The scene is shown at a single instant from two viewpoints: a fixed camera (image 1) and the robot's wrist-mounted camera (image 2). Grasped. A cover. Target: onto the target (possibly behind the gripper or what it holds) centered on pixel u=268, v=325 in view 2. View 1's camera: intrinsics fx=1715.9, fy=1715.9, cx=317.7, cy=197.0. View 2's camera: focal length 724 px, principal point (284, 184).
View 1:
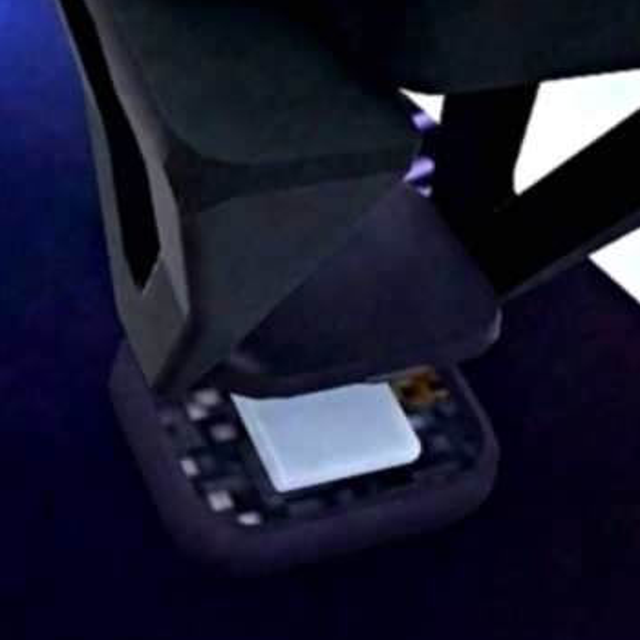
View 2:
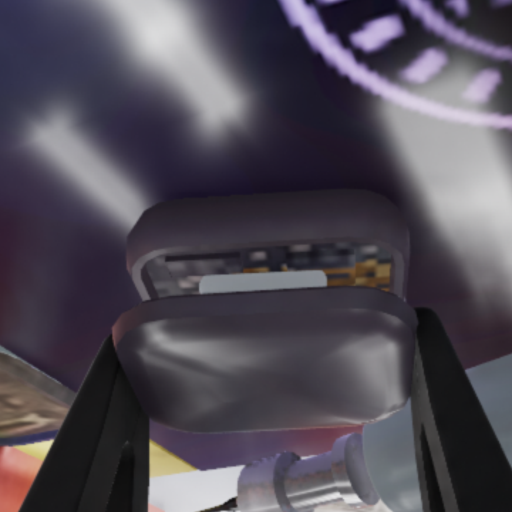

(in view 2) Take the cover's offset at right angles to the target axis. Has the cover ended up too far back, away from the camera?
No
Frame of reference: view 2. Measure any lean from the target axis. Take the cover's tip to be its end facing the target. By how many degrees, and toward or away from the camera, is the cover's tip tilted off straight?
5 degrees, away from the camera.
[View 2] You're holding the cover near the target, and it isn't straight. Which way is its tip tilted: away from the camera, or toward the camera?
away
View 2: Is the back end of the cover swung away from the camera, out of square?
No
